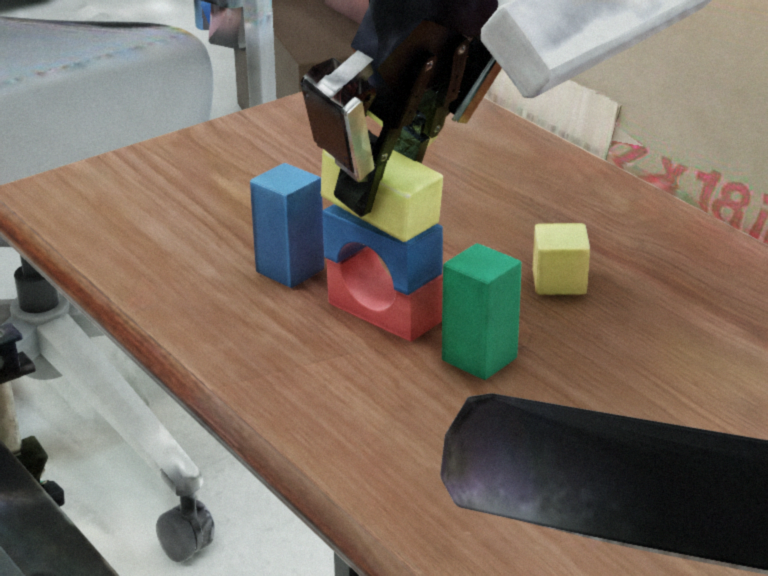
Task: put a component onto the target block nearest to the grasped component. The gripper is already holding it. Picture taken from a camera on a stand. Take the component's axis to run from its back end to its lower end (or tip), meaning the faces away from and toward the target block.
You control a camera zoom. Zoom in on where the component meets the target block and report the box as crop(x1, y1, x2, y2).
crop(270, 70, 530, 330)
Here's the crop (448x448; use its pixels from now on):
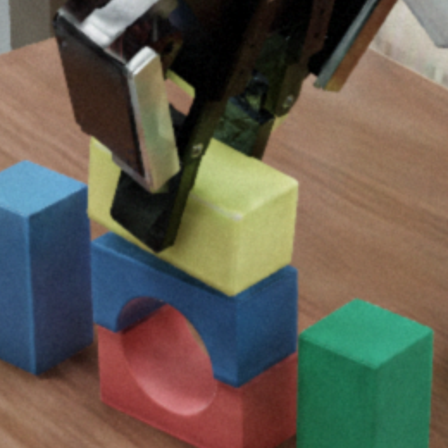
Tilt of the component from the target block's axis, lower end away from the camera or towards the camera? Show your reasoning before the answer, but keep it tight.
Lower end at (188, 240)
10 mm back along its center line: (190, 212)
If it were straight, that would be at (187, 211)
The difference has a component of 1.1 px towards the camera
At about 1.58 px/mm, that's 1.1 / 1.58 = 0.7 mm
Its back end leans asin(0.7 / 10) = 4° that way, so its lower end points away from the camera
So: Away
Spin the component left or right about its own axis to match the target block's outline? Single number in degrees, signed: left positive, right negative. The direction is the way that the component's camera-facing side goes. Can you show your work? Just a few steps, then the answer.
Across its lower end, its midline runs from (116, 201) to (262, 281)
Matched to the target block, that would run from (116, 201) to (263, 281)
So it's rolled about 0°
So: 0
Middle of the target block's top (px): (192, 254)
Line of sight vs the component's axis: 57 degrees
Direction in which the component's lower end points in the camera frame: [-0.06, 0.81, 0.59]
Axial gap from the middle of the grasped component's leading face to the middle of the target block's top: 4.1 mm
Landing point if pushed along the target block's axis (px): (188, 252)
